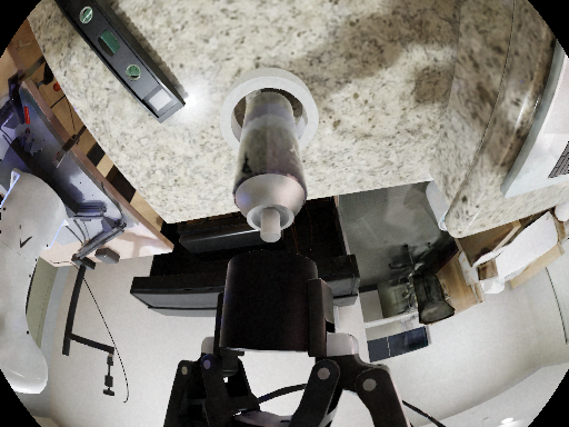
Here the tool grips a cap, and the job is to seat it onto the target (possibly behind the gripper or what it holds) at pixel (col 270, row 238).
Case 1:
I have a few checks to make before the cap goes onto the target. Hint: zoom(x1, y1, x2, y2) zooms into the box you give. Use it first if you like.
zoom(180, 190, 330, 340)
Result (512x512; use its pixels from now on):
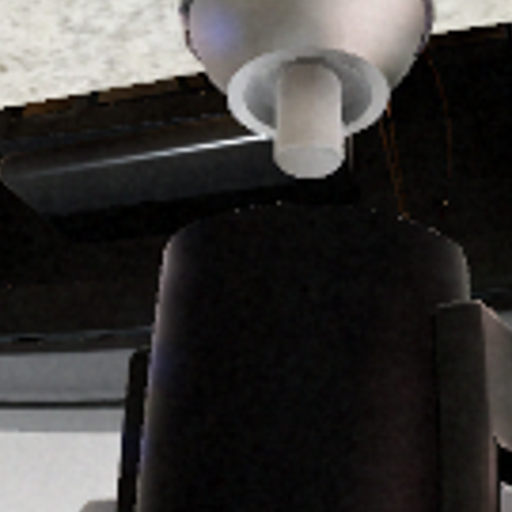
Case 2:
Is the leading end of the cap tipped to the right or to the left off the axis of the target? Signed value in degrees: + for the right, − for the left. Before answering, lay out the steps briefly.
Leading end at (315, 272)
30 mm back along its center line: (308, 446)
If it were straight, that would be at (321, 445)
The difference has a component of 13.0 px to the left
At about 6.47 px/mm, that's 13.0 / 6.47 = 2.0 mm
Its back end leans asin(2.0 / 30) = 4° that way, so its leading end points to the right
Answer: 4
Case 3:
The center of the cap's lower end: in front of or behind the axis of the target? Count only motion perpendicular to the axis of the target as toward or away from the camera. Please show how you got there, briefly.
Leading end at (315, 272), target at (309, 163)
Gap along the axis ≈ 17.7 mm
Pushed straight on, it lands at (312, 182)
Its miss has a component of 18.4 px away from the viewer
Scale that way ≈ 2.84 px/mm
Offset = 18.4 / 2.84 = 6.5 mm
Answer: Behind
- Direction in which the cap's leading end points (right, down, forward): [0.01, -0.80, 0.60]
